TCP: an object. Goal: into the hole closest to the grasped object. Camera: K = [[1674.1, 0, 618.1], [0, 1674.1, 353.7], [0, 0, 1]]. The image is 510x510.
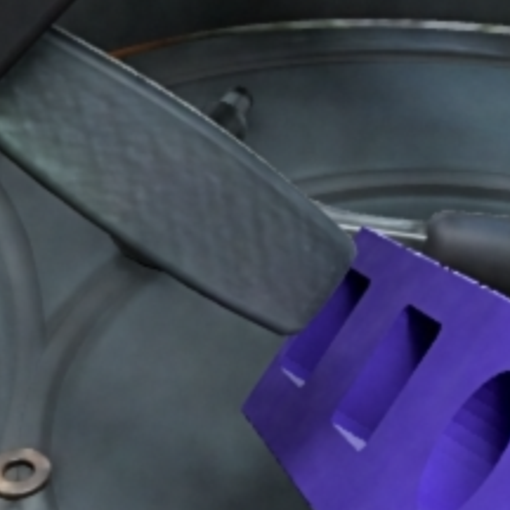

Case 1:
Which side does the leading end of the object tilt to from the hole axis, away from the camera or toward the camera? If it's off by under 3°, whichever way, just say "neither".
neither

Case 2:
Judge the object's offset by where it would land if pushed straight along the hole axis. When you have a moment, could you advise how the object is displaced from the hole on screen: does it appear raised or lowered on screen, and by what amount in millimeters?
Raised, 5.7 mm

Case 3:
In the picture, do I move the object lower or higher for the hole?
Move it lower in the picture.

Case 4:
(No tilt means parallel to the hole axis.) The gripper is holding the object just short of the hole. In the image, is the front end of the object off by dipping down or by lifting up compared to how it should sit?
down

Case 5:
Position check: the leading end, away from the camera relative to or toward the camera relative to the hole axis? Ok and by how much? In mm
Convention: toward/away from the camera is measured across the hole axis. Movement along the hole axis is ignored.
away, 3.9 mm

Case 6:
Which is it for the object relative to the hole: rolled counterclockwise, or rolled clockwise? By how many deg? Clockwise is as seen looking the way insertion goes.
clockwise, 3°

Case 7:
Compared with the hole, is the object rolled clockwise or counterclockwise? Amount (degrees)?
clockwise, 3°

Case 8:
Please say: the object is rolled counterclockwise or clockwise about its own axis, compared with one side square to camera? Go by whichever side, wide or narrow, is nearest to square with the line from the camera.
clockwise

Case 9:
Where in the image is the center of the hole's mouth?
(384, 374)

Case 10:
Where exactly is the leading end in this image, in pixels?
(325, 289)

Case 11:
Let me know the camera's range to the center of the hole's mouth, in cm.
24.4 cm

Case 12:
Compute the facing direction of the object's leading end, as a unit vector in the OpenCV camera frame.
[0.74, 0.54, 0.40]

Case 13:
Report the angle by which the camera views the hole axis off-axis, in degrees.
73°

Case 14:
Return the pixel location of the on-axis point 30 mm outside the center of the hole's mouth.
(207, 262)

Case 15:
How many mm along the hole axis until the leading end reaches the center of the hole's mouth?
13.1 mm

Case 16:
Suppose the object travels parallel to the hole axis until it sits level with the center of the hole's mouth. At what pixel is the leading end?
(399, 337)

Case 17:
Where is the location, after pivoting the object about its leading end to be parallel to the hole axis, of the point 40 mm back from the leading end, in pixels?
(79, 130)

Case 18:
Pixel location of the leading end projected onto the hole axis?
(309, 327)

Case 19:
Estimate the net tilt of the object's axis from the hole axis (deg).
2°
